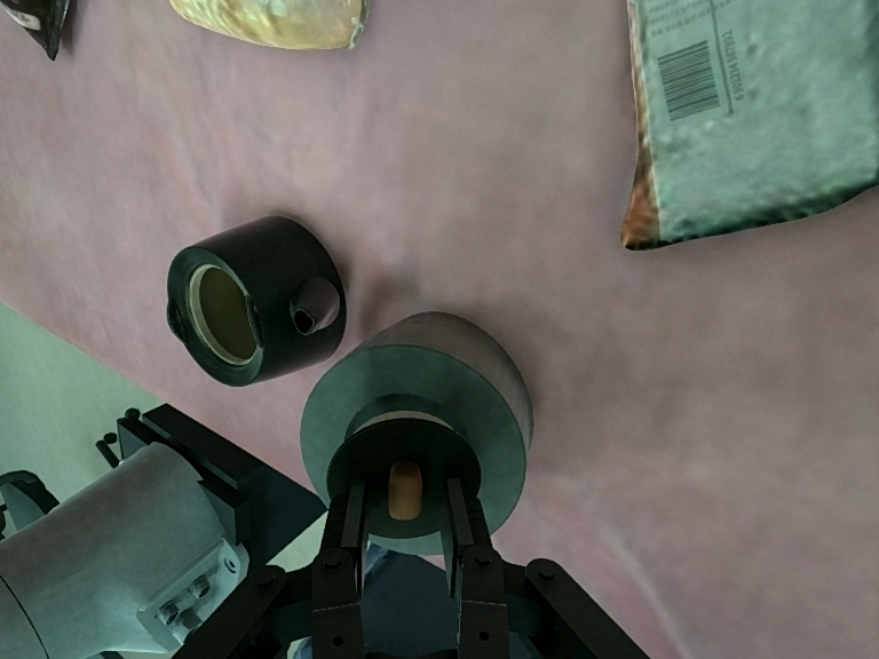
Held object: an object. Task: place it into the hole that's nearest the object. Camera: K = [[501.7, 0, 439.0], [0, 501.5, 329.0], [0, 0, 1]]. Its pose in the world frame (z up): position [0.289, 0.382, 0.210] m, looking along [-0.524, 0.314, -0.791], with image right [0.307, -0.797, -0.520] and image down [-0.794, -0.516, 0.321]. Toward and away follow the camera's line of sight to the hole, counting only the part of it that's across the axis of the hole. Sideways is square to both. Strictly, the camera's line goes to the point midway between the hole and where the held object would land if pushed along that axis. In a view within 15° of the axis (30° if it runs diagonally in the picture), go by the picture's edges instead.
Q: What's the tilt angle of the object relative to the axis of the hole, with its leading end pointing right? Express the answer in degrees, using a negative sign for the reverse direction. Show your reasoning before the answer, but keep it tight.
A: Leading end at (404,460)
20 mm back along its center line: (405,495)
If it were straight, that would be at (389,487)
The difference has a component of 17.5 px right
At about 2.66 px/mm, that's 17.5 / 2.66 = 6.6 mm
Its tail end leans asin(6.6 / 20) = 19° that way, so its leading end points left
Final answer: -19
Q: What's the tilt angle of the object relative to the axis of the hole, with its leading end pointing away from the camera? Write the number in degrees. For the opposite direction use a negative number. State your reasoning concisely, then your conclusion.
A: Leading end at (404,460)
20 mm back along its center line: (405,495)
If it were straight, that would be at (389,487)
The difference has a component of 1.5 px farther from the camera
At about 2.23 px/mm, that's 1.5 / 2.23 = 0.7 mm
Its tail end leans asin(0.7 / 20) = 2° that way, so its leading end points closer to the camera
Final answer: -2
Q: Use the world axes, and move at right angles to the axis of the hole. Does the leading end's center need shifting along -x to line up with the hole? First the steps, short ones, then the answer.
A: Move right ≈ 0.6 mm, along [-0.07, -0.96, -0.26]
Move farther from the camera ≈ 8.9 mm, along [-0.97, 0.01, 0.24]
x: 0.6 × -0.07 + 8.9 × -0.97 = -8.7 mm
Final answer: Yes
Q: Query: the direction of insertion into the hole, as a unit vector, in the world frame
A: [-0.23, 0.27, -0.94]
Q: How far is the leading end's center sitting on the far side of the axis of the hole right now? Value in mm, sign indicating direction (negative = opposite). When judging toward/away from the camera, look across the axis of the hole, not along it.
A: -8.9
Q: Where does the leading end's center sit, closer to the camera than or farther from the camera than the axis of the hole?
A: Closer
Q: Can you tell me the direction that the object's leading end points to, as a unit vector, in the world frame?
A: [-0.16, 0.57, -0.81]
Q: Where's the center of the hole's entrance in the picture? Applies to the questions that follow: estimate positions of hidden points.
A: (407,456)
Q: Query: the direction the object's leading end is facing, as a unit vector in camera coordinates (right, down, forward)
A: [-0.08, -0.43, 0.90]
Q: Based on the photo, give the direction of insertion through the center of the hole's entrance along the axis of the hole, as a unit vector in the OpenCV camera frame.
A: [0.21, -0.26, 0.94]
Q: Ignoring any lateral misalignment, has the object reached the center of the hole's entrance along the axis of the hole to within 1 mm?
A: No
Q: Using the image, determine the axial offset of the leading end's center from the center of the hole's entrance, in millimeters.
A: 17.3
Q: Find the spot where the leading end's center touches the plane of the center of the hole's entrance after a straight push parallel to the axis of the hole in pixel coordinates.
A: (414,440)
